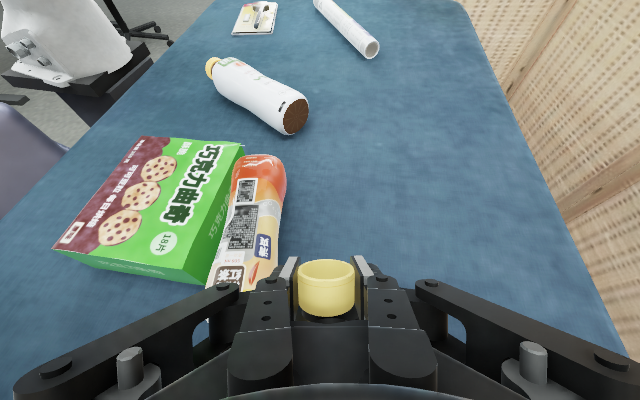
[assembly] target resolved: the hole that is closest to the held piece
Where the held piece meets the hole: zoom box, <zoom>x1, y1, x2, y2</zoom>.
<zoom>270, 240, 400, 370</zoom>
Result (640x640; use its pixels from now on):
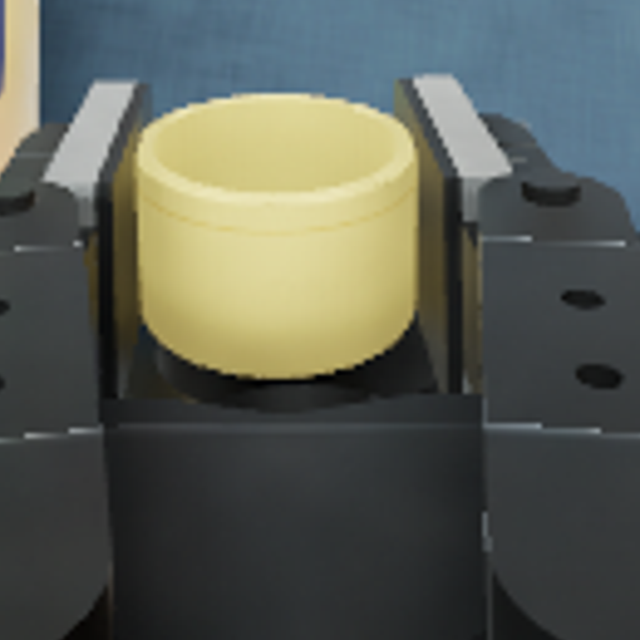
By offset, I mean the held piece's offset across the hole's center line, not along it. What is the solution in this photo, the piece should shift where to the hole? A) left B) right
B
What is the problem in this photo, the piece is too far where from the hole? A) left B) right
A
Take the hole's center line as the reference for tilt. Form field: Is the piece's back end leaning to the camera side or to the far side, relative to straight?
The back end leans 6° to the camera side.
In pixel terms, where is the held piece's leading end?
[277, 305]
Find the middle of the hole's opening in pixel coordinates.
[299, 349]
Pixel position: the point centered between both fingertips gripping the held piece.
[274, 179]
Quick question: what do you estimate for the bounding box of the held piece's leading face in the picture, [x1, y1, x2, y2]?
[140, 242, 415, 384]
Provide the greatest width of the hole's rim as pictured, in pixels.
289 px
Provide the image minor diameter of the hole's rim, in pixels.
128 px
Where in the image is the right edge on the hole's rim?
[443, 347]
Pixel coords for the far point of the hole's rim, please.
[297, 292]
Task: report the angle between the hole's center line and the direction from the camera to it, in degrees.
66°
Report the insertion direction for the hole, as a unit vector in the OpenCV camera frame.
[0.02, 1.00, -0.01]
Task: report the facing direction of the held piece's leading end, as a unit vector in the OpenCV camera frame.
[0.02, 0.99, 0.10]
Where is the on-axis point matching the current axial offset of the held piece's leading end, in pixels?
[298, 311]
